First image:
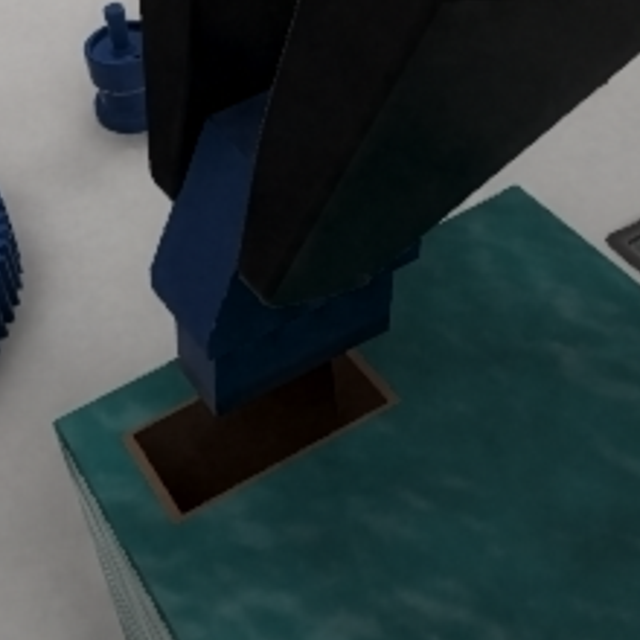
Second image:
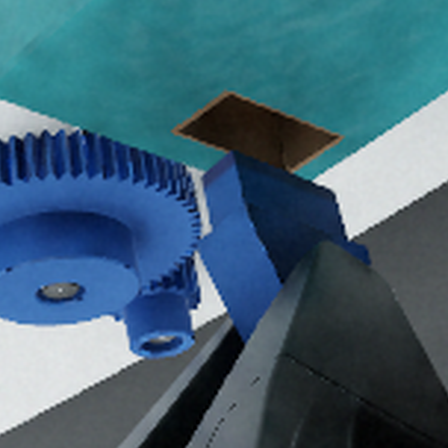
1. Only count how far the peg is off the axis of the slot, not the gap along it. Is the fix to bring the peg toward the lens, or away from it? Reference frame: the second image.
Away from the lens, 3.5 mm.

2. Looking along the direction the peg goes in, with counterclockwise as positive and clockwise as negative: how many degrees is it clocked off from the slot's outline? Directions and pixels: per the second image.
3°

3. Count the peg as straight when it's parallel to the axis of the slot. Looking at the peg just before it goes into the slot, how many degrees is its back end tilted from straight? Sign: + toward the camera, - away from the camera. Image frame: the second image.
+7°
